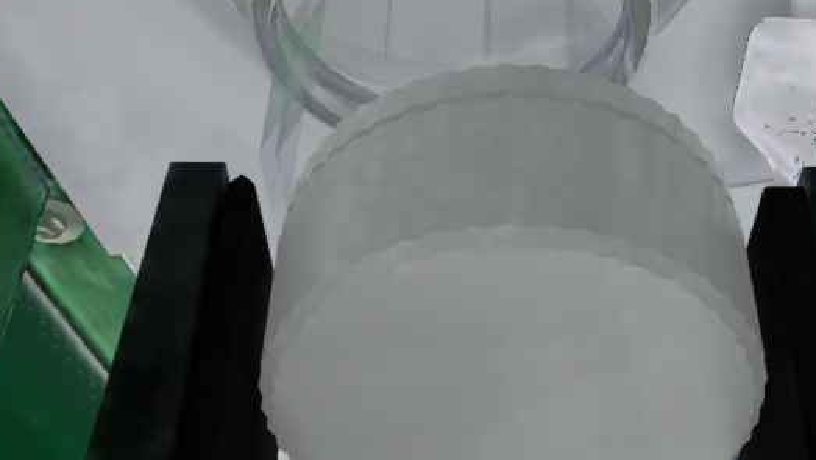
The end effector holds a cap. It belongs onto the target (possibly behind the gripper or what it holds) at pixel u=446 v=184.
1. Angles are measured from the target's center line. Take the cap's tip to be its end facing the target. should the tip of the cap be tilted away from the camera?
no

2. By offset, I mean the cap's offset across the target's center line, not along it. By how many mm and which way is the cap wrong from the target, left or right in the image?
5.7 mm right

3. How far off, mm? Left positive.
-5.7 mm

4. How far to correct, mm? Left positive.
5.7 mm
